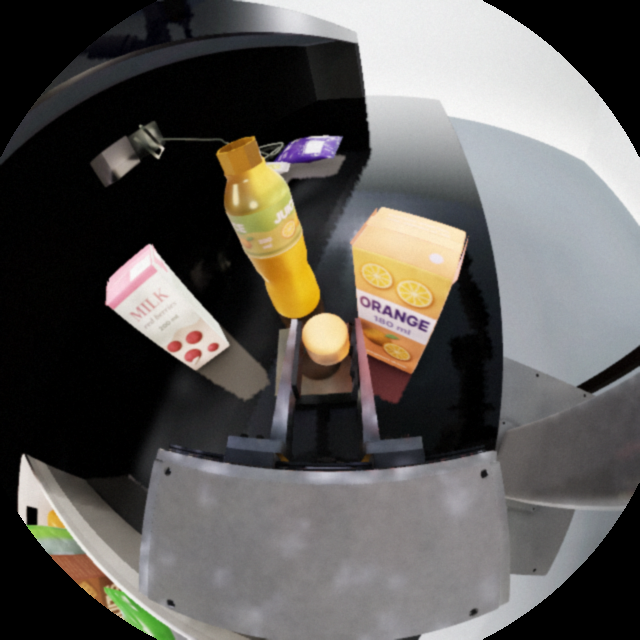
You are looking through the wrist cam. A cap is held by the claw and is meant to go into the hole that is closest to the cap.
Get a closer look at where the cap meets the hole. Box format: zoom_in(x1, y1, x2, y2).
zoom_in(290, 290, 410, 410)
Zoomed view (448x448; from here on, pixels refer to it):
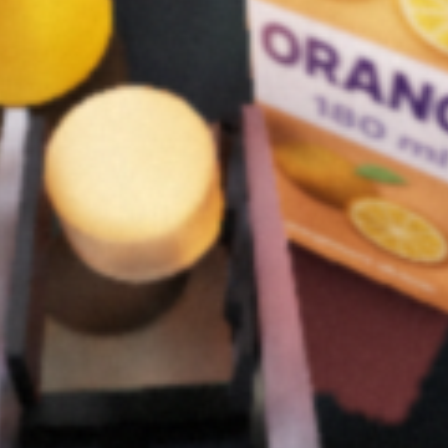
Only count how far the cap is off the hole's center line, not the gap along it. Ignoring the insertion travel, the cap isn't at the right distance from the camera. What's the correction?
Bring it closer to the camera.
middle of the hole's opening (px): (108, 255)
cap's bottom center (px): (142, 203)
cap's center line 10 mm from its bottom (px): (135, 181)
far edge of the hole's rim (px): (82, 186)
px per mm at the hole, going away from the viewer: 4.6
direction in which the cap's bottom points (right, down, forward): [0.16, 0.47, 0.87]
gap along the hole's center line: 12.5 mm
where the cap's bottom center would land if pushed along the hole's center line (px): (150, 230)
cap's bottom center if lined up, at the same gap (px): (96, 230)
